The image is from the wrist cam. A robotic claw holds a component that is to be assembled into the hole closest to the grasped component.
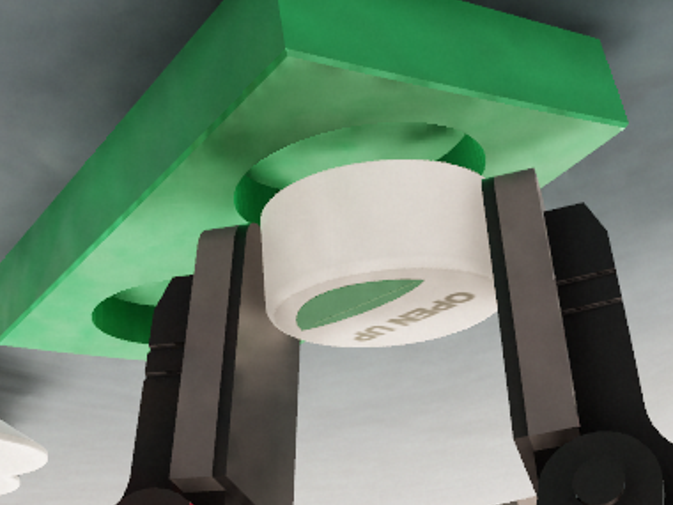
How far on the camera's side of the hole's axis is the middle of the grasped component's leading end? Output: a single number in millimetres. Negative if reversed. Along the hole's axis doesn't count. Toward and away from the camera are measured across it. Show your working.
Leading end at (379, 214), hole at (361, 186)
Gap along the axis ≈ 8.9 mm
Pushed straight in, it lands at (368, 156)
Its miss has a component of 28.1 px toward the camera
Scale that way ≈ 3.11 px/mm
Offset = 28.1 / 3.11 = 9.0 mm
Answer: 9.0

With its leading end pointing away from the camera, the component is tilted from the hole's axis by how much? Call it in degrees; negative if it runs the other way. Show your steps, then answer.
Leading end at (379, 214)
10 mm back along its center line: (386, 283)
If it were straight, that would be at (393, 283)
The difference has a component of 0.5 px toward the camera
At about 2.61 px/mm, that's 0.5 / 2.61 = 0.2 mm
Its tail end leans asin(0.2 / 10) = 1° that way, so its leading end points away from the camera
Answer: 1

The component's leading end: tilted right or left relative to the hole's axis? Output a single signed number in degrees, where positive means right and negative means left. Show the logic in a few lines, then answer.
Leading end at (379, 214)
10 mm back along its center line: (386, 283)
If it were straight, that would be at (393, 283)
The difference has a component of 6.4 px left
At about 7.83 px/mm, that's 6.4 / 7.83 = 0.8 mm
Its tail end leans asin(0.8 / 10) = 5° that way, so its leading end points right
Answer: 5
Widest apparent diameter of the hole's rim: 256 px
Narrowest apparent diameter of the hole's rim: 109 px
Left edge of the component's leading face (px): (262, 226)
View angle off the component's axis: 65°
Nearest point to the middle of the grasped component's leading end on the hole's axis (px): (371, 242)
